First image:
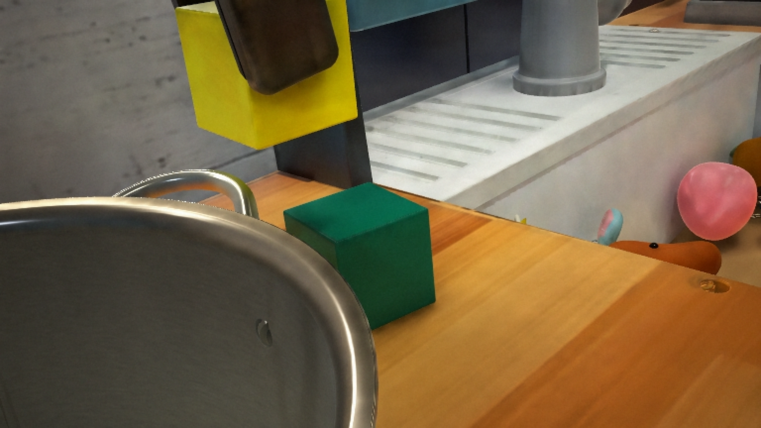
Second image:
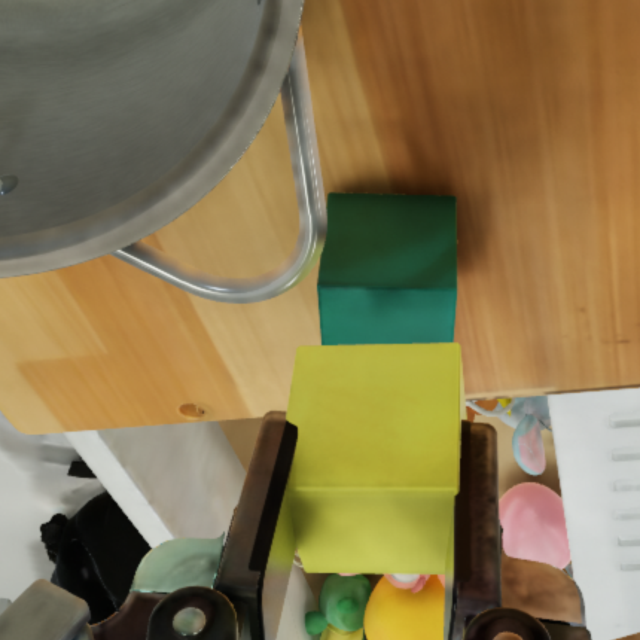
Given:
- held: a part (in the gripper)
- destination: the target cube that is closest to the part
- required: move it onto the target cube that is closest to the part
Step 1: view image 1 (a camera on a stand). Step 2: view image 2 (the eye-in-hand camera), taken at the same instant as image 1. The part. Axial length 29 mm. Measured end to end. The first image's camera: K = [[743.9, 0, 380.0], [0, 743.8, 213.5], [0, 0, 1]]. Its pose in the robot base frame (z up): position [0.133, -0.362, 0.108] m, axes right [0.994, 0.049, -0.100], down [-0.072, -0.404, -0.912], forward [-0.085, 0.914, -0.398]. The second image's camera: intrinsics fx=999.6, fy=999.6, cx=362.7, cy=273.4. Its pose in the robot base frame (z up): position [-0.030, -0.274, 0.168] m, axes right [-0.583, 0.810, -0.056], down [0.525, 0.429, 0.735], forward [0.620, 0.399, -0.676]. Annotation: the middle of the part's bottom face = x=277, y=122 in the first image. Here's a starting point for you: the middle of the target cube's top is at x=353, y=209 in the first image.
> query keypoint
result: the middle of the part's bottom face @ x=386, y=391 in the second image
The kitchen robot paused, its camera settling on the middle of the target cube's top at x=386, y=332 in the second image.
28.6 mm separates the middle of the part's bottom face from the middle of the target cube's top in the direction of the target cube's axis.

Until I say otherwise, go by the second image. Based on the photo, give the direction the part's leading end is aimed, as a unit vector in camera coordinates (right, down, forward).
[0.08, -0.73, 0.67]
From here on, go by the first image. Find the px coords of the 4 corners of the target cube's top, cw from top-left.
x=281, y=210, x=369, y=180, x=430, y=207, x=335, y=243
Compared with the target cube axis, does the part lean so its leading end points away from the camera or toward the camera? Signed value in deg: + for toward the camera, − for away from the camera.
-1
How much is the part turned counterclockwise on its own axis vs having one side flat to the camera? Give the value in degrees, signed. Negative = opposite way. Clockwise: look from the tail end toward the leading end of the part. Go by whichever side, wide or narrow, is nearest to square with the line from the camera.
+31
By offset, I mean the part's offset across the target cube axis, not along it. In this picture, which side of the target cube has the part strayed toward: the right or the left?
It has strayed toward the left.
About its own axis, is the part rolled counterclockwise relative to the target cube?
yes
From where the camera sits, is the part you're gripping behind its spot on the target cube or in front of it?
In front
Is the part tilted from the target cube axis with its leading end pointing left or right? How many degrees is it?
left, 1°
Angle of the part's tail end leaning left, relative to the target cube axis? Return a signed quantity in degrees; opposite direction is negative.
-1
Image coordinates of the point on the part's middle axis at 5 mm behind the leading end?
x=274, y=103
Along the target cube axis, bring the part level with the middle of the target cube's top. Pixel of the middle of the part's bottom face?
x=294, y=228
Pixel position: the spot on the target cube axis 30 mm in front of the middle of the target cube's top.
x=340, y=101
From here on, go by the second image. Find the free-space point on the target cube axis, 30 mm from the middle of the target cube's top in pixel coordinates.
x=380, y=450
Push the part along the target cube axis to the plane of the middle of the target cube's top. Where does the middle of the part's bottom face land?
x=391, y=277
